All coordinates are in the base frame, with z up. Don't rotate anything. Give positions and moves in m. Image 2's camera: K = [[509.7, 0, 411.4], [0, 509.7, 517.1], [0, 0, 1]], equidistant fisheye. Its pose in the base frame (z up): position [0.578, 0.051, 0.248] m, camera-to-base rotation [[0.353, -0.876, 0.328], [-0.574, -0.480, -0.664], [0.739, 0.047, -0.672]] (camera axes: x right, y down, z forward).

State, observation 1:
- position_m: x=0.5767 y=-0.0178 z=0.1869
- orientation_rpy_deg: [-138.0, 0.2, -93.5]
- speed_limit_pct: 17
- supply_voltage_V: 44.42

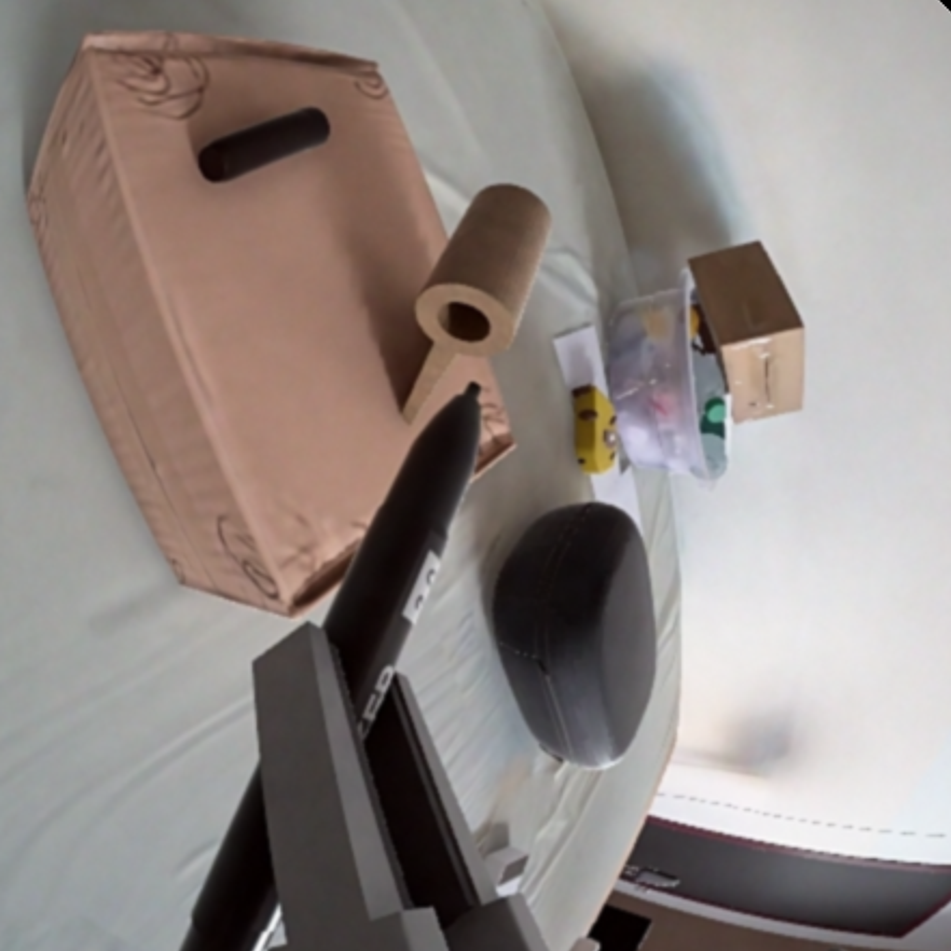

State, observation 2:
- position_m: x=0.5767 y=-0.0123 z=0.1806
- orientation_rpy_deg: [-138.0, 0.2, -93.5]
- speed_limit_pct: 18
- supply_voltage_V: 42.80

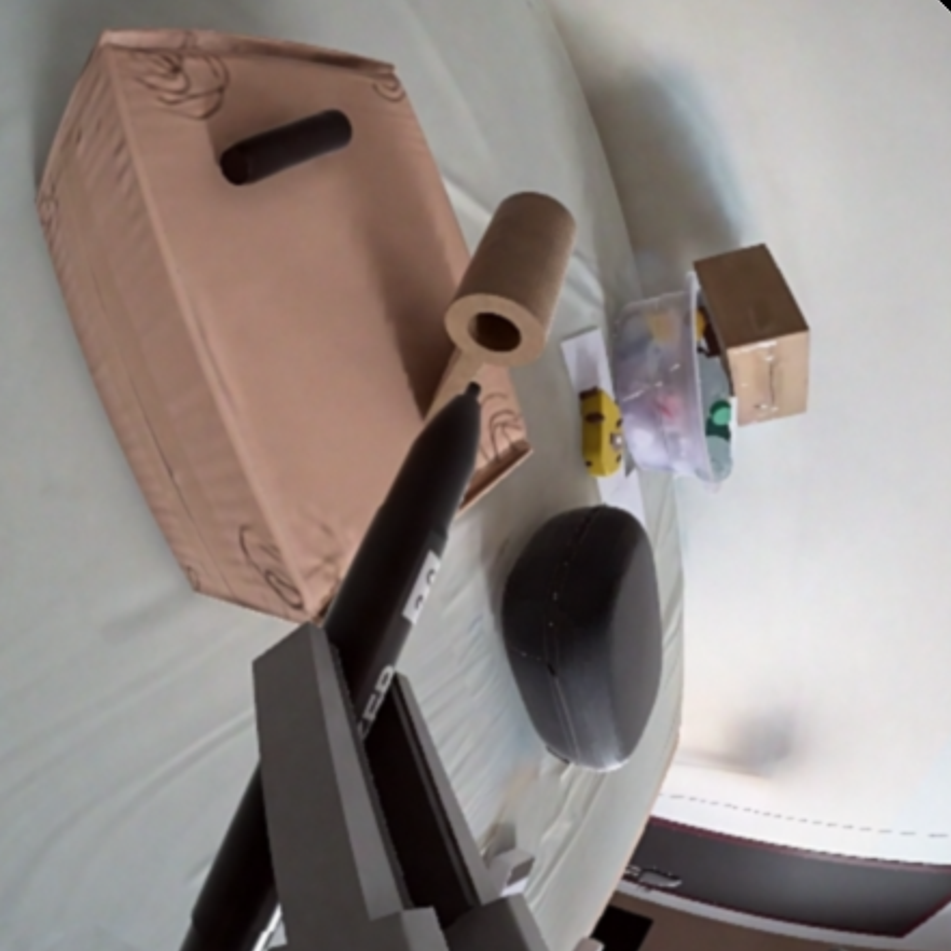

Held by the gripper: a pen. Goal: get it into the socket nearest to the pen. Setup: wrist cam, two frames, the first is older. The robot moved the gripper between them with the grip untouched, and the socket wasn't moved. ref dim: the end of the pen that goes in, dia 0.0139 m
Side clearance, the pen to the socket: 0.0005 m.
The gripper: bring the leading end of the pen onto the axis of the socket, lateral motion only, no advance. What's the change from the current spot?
x=0.0000 y=-0.0053 z=-0.0059
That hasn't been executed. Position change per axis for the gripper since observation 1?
x=0.0000 y=0.0055 z=-0.0063
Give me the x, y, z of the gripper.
x=0.5767 y=-0.0123 z=0.1806
